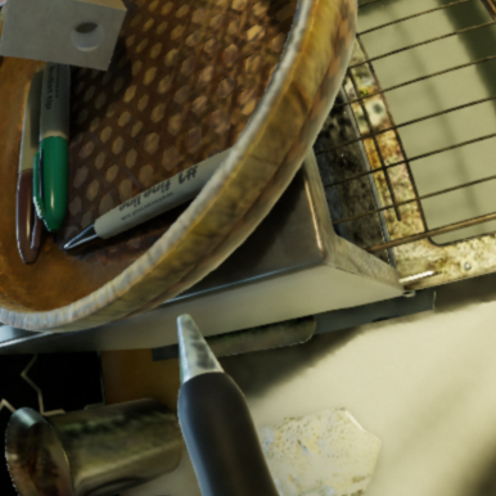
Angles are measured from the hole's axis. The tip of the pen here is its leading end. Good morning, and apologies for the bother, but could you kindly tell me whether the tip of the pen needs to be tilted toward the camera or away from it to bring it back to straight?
Toward
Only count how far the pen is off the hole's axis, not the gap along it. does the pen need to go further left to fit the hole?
yes
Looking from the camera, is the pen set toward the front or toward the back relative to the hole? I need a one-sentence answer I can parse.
It is set toward the back.
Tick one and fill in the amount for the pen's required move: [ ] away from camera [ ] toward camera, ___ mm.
Toward camera, 5.6 mm
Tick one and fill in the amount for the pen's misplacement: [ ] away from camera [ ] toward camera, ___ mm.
Away from camera, 5.6 mm
